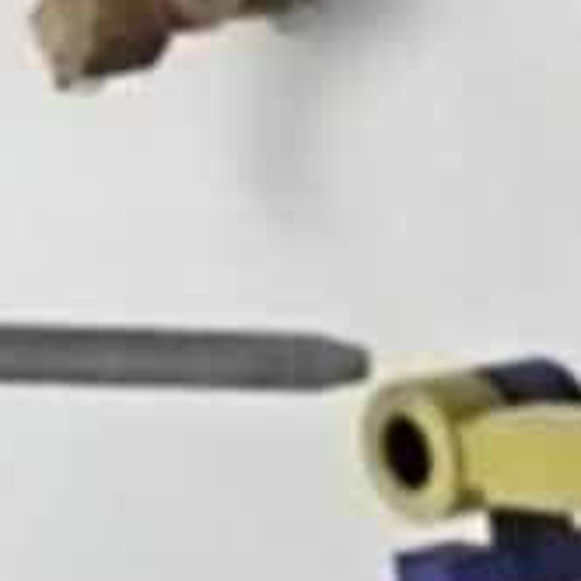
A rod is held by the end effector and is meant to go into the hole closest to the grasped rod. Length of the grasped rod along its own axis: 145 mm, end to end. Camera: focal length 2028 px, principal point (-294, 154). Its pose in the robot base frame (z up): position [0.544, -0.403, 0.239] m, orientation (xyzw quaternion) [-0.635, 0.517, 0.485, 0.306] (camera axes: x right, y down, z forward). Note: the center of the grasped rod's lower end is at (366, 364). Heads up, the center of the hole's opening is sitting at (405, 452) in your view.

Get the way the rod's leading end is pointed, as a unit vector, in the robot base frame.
[-0.02, -0.40, -0.92]
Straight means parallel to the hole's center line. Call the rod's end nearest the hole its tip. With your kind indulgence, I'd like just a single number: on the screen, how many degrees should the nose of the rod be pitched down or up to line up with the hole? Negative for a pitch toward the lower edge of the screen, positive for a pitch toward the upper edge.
+13°
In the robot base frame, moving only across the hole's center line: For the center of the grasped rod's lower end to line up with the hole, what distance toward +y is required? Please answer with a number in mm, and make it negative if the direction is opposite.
-3.0
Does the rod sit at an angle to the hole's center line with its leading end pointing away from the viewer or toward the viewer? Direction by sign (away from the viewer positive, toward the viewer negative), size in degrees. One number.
-20
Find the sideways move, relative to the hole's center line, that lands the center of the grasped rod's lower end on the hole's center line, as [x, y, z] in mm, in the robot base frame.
[-8.5, -3.0, 0.0]
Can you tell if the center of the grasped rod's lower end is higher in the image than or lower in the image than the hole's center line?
Higher
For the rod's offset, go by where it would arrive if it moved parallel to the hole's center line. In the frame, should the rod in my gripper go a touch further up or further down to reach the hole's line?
down
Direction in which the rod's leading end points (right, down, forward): [1.00, 0.03, -0.04]
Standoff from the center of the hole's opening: 3.2 mm
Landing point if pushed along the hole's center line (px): (394, 359)
